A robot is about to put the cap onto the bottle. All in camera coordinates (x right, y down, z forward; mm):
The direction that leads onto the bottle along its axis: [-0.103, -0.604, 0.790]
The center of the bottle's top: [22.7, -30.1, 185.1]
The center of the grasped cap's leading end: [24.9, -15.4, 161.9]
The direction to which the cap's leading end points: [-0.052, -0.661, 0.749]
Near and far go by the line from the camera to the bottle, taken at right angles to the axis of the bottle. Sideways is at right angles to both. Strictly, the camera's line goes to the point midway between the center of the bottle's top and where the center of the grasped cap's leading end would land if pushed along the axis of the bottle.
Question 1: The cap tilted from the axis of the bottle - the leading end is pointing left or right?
right
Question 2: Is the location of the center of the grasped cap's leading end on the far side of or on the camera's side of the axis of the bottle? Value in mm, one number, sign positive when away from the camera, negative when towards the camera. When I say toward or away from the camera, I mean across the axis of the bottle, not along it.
-2
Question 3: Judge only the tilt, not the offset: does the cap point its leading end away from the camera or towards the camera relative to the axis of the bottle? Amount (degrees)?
3 deg towards
